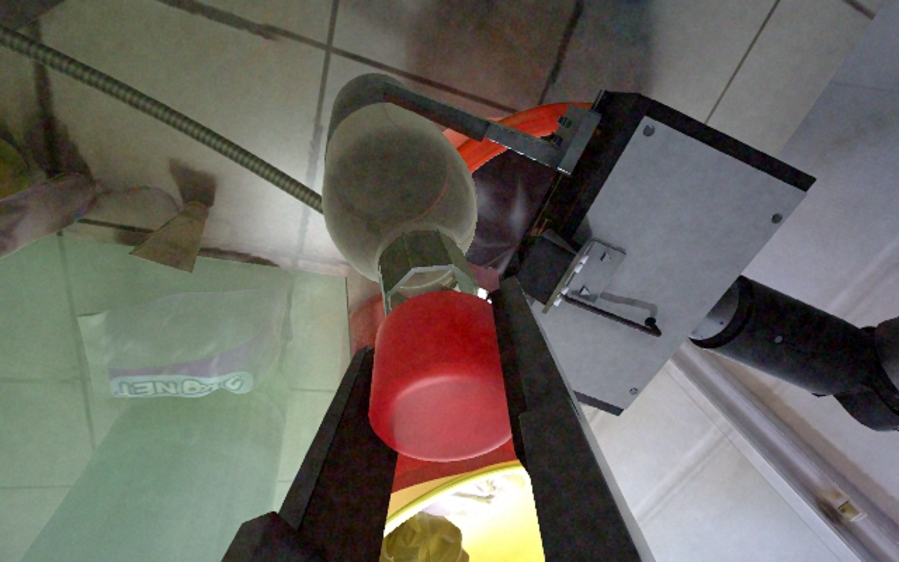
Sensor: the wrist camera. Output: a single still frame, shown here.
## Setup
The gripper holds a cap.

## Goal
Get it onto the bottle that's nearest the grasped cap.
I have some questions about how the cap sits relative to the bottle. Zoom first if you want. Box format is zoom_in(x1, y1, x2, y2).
zoom_in(280, 210, 530, 460)
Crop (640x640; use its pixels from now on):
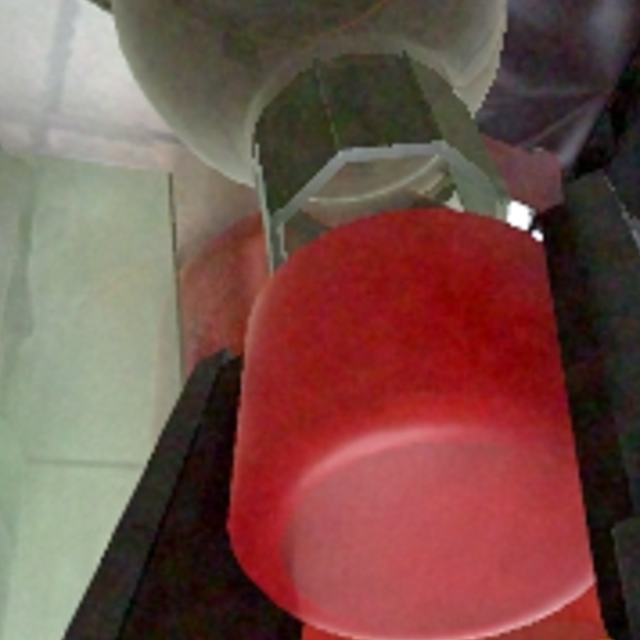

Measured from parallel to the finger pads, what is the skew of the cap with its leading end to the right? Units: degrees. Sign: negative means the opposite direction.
0

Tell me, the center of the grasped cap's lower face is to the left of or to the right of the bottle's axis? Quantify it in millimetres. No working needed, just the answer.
0.0 mm

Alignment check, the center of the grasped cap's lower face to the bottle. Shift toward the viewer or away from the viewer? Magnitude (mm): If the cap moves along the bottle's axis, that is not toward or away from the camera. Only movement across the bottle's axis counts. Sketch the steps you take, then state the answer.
Leading end at (418, 330), bottle at (392, 248)
Gap along the axis ≈ 11.1 mm
Pushed straight on, it lands at (395, 259)
Its miss has a component of 11.9 px away from the viewer
Scale that way ≈ 7.77 px/mm
Offset = 11.9 / 7.77 = 1.5 mm
So: Toward, 1.5 mm

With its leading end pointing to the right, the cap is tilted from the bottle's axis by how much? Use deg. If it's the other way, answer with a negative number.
9

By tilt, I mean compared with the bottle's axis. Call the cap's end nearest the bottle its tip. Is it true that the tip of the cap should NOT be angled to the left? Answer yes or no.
no

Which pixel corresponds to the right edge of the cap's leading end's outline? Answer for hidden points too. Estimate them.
(579, 295)

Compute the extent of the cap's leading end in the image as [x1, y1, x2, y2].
[253, 200, 580, 439]

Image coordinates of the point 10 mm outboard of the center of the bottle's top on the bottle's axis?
(412, 311)

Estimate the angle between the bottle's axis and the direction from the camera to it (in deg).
38°

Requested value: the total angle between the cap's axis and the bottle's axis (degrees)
9°
